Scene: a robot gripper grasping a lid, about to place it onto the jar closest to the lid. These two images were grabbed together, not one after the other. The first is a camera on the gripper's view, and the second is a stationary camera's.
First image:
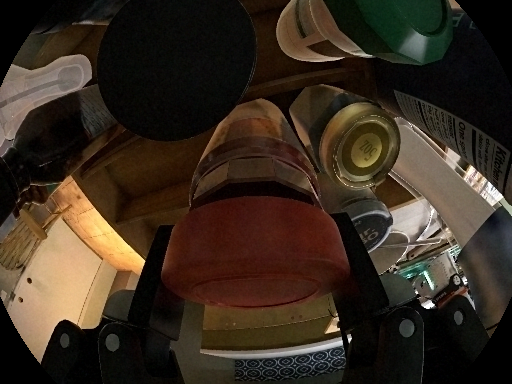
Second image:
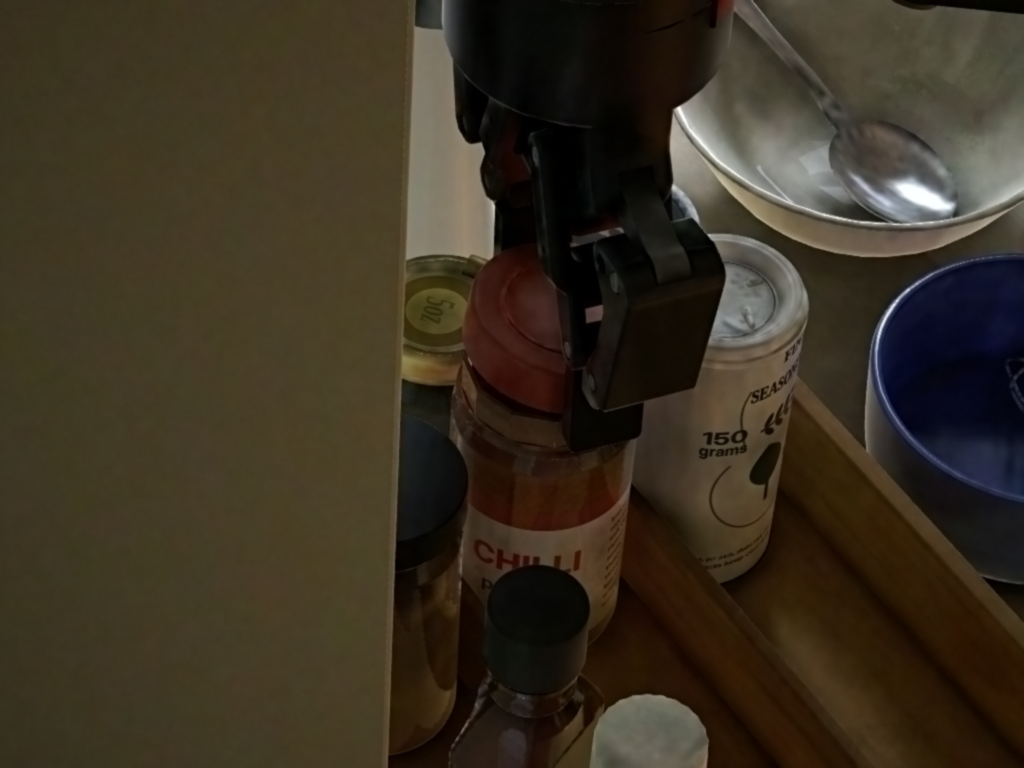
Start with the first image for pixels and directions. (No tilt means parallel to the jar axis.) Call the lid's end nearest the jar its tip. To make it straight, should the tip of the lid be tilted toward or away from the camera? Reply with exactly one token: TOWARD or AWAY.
AWAY

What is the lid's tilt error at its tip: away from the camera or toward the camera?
The tip is off by 8° toward the camera.

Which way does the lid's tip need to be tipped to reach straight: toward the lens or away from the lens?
Away from the lens, by 8°.

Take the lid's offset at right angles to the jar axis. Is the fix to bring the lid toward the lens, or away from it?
Toward the lens, 2 mm.
